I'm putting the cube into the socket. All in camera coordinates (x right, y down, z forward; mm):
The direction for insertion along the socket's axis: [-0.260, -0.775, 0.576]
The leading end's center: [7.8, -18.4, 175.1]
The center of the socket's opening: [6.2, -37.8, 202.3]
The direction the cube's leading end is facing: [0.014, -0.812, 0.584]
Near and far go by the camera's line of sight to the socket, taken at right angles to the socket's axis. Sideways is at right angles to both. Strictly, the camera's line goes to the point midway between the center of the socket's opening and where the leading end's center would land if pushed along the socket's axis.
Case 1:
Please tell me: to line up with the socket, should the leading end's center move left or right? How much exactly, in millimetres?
3 mm right
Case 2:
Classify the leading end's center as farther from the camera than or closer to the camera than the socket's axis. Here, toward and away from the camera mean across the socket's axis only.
Closer
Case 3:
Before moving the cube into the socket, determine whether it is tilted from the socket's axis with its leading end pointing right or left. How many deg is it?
15° right
